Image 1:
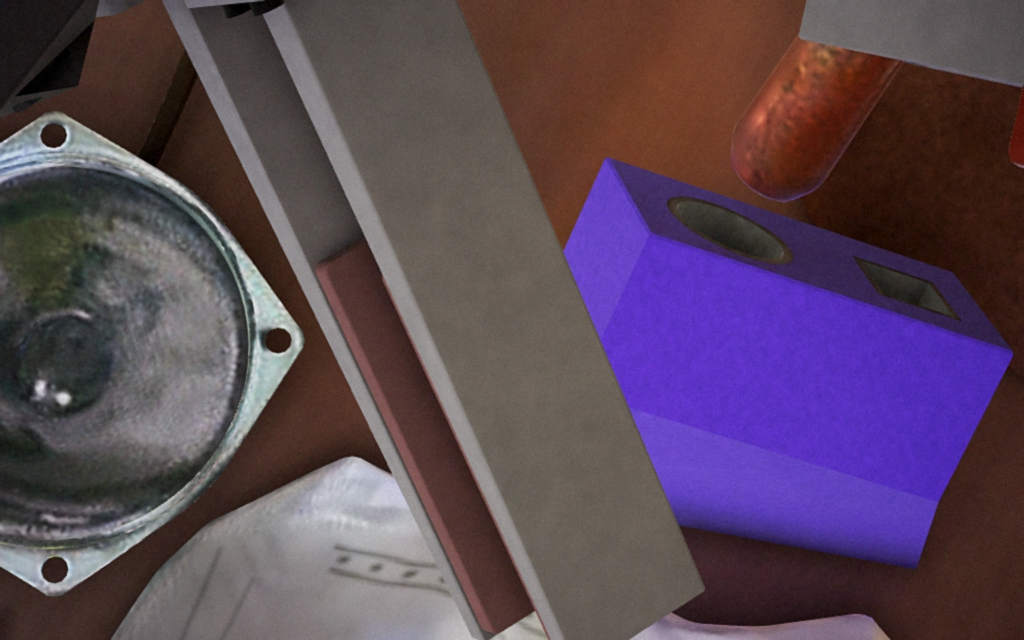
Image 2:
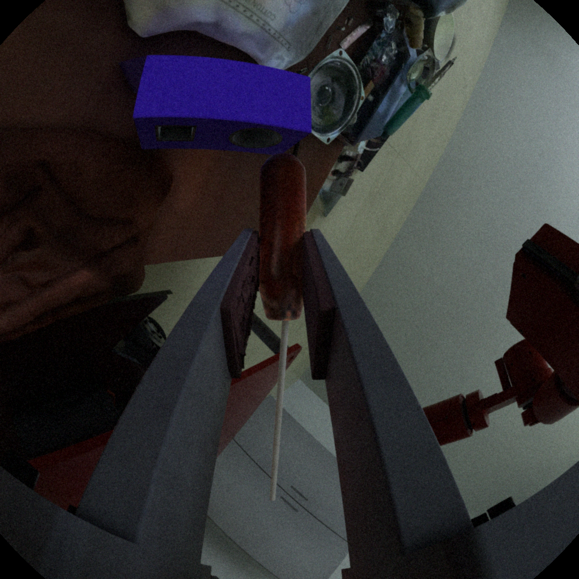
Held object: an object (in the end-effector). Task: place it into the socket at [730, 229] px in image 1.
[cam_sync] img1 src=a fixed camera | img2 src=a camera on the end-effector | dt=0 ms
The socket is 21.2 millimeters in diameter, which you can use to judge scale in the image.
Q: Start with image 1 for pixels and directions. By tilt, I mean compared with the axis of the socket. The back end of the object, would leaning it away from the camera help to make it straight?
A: Yes

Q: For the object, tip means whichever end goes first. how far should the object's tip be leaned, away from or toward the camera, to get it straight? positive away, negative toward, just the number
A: -7°

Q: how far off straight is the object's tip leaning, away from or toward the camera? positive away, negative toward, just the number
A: +7°

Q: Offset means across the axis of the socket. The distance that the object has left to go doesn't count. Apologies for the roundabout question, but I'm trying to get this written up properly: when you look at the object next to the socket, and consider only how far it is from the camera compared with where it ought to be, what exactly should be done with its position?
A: Move it farther from the camera

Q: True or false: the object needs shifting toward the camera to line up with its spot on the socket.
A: False

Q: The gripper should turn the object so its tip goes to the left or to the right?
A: So the tip goes to the right.

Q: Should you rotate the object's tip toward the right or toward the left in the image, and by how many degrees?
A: Toward the right, 9°

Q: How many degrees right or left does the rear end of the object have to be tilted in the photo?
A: 9° left.
